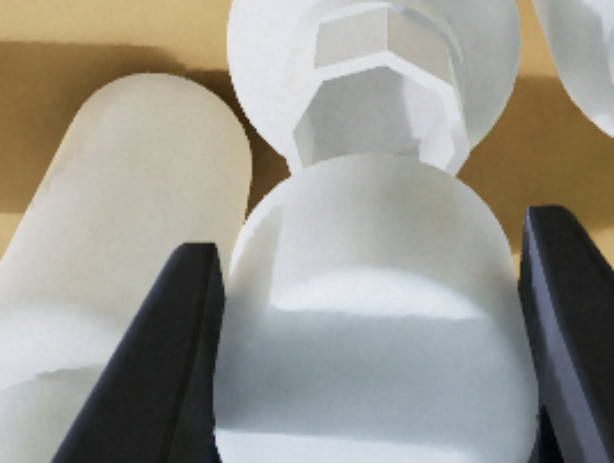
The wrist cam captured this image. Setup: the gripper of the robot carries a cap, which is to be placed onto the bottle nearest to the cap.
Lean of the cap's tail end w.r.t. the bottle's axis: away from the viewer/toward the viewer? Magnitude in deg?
Toward, 1°
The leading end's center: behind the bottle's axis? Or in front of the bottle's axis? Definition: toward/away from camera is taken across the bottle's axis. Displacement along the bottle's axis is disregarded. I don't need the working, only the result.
Behind
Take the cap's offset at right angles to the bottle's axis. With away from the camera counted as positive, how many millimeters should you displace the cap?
-3.0 mm
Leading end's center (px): (371, 283)
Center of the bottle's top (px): (374, 142)
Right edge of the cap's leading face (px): (513, 282)
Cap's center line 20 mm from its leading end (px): (374, 403)
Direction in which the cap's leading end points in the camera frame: [0.04, -0.43, 0.90]
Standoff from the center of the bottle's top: 25.5 mm
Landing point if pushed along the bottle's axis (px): (371, 168)
